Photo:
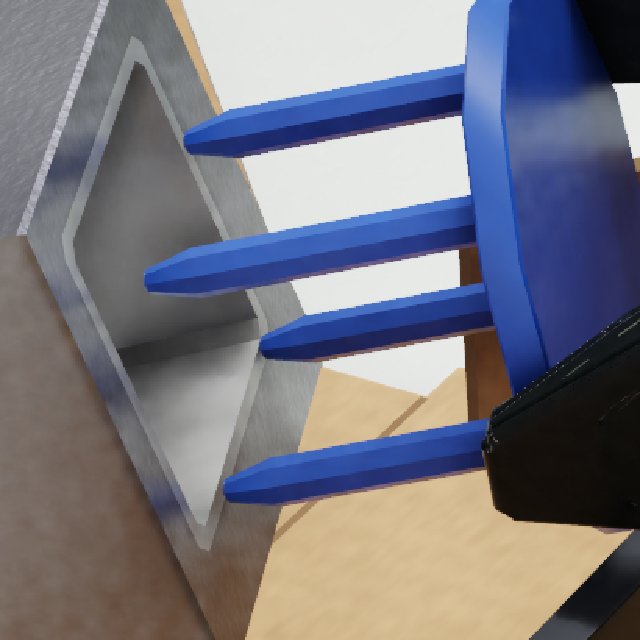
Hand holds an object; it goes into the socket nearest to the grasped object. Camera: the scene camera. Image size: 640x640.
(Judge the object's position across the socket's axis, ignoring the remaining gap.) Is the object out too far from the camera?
Yes
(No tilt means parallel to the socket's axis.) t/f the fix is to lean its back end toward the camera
true
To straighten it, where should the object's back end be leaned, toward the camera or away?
It should be leaned toward the camera.
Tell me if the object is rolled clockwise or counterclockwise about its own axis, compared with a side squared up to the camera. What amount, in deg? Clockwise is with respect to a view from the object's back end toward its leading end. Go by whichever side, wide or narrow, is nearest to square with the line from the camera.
counterclockwise, 31°
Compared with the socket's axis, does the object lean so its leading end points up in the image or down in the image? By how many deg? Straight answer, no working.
up, 2°
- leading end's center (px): (205, 316)
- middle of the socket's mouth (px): (170, 291)
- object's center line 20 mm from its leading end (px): (406, 278)
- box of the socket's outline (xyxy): [69, 52, 263, 535]
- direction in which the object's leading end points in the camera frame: [-0.95, 0.18, 0.25]
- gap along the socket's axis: 1.5 mm
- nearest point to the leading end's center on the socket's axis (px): (184, 288)
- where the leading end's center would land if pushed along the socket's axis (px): (190, 319)
